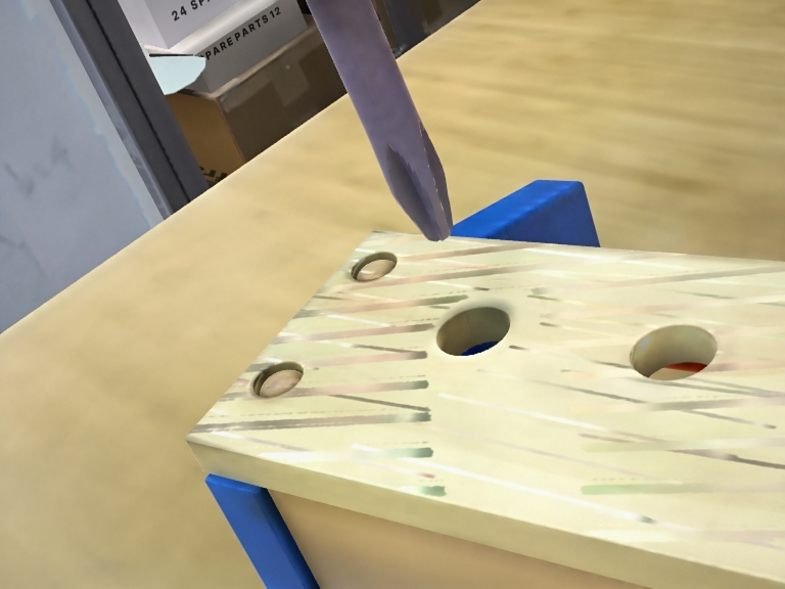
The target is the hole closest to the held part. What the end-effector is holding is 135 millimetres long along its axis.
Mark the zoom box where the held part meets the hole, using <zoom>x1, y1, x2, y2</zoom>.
<zoom>210, 10, 570, 370</zoom>
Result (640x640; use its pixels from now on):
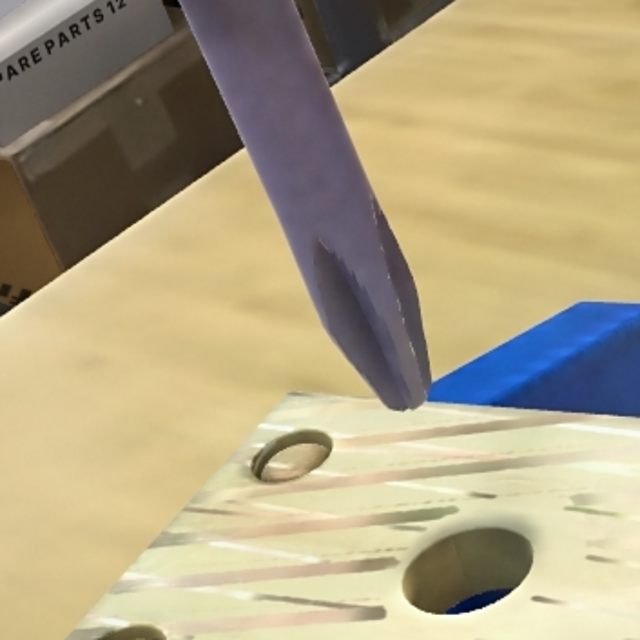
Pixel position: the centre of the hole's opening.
(467, 569)
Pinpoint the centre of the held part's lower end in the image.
(411, 400)
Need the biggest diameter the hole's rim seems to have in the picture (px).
134
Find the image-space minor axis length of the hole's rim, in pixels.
78
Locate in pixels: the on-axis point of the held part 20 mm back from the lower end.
(340, 237)
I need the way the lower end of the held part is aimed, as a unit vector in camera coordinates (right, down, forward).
[0.36, 0.75, 0.55]
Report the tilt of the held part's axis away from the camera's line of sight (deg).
59
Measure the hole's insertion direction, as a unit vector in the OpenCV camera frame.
[0.31, 0.78, 0.54]
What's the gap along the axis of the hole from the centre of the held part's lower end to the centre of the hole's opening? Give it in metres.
0.024 m
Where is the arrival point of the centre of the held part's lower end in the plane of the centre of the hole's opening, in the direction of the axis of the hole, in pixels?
(475, 579)
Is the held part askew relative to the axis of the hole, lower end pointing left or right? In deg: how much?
3° right
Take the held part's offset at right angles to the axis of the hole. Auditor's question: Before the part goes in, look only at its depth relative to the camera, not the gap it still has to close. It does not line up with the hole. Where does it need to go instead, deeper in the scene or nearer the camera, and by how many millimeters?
Deeper in the scene, 2 mm
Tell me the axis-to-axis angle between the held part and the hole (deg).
3
